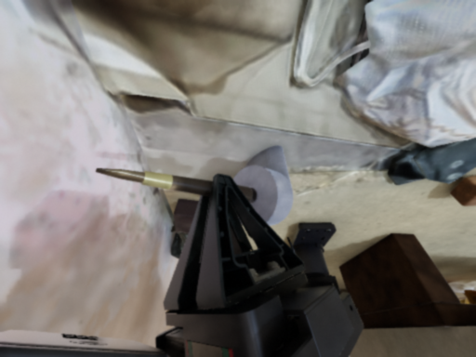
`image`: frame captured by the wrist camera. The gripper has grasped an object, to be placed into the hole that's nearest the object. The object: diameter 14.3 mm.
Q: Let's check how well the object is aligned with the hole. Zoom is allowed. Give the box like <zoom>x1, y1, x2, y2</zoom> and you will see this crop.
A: <zoom>170, 160, 270, 260</zoom>
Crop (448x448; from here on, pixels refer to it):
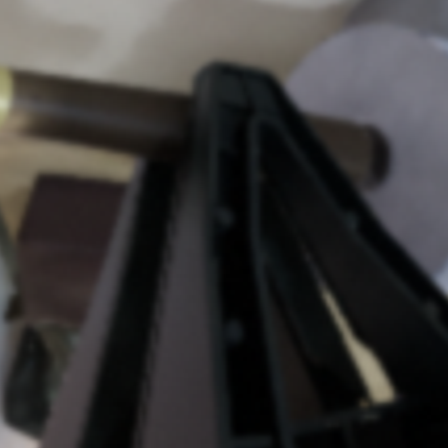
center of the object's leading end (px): [349, 155]
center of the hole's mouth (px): [361, 158]
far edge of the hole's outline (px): [333, 155]
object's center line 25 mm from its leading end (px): [251, 139]
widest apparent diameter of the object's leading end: 70 px
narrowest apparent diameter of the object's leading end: 50 px
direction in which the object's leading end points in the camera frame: [0.74, 0.17, 0.65]
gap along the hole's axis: 11 mm
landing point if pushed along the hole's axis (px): [381, 159]
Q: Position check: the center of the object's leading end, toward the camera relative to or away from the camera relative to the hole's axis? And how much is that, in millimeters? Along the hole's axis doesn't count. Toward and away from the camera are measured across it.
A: 5 mm toward
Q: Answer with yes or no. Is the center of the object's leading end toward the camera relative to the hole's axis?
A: yes
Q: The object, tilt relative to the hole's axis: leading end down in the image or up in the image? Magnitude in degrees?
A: 2.1° down
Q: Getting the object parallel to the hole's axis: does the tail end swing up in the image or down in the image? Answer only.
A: down
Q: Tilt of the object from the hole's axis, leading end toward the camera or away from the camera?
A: toward
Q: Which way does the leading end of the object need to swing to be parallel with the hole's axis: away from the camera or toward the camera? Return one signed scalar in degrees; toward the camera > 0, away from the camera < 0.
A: -6.5
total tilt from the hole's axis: 6.8°
